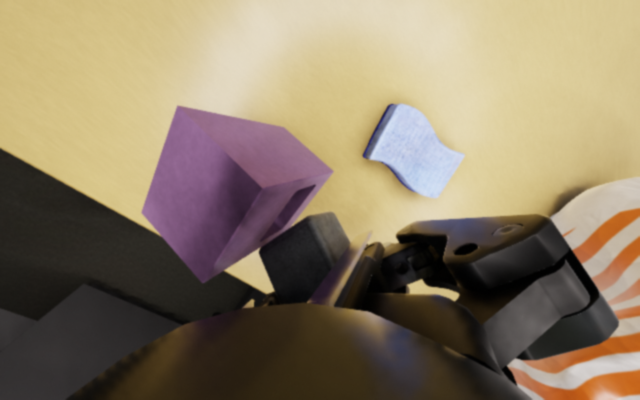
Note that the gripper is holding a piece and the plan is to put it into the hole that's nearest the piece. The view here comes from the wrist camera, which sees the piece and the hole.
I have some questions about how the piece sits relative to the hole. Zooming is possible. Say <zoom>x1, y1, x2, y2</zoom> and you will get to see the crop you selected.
<zoom>200, 120, 400, 320</zoom>
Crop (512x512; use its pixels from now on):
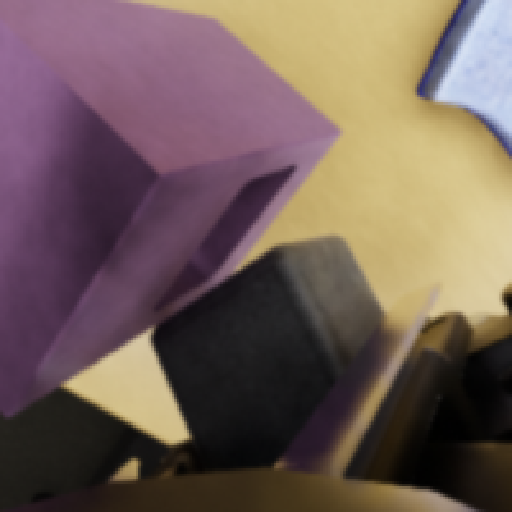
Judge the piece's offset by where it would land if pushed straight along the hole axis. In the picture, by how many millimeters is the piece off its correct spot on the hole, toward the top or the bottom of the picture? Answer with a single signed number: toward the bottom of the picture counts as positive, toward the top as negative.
+4.7 mm
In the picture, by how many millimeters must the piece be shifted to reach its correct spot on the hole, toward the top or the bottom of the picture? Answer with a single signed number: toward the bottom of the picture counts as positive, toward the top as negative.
-4.7 mm
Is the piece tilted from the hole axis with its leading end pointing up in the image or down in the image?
up
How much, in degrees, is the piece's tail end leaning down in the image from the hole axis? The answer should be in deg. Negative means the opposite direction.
19.2
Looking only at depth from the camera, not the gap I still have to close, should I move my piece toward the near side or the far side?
Toward the far side.
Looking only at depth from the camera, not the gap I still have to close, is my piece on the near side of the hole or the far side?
It's on the near side.
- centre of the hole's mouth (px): [226, 237]
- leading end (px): [243, 278]
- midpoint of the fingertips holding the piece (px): [316, 402]
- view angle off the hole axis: 77.1°
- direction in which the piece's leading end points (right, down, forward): [-0.46, -0.86, 0.21]
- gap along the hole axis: 13.8 mm
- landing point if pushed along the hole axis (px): [206, 241]
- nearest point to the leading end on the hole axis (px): [260, 270]
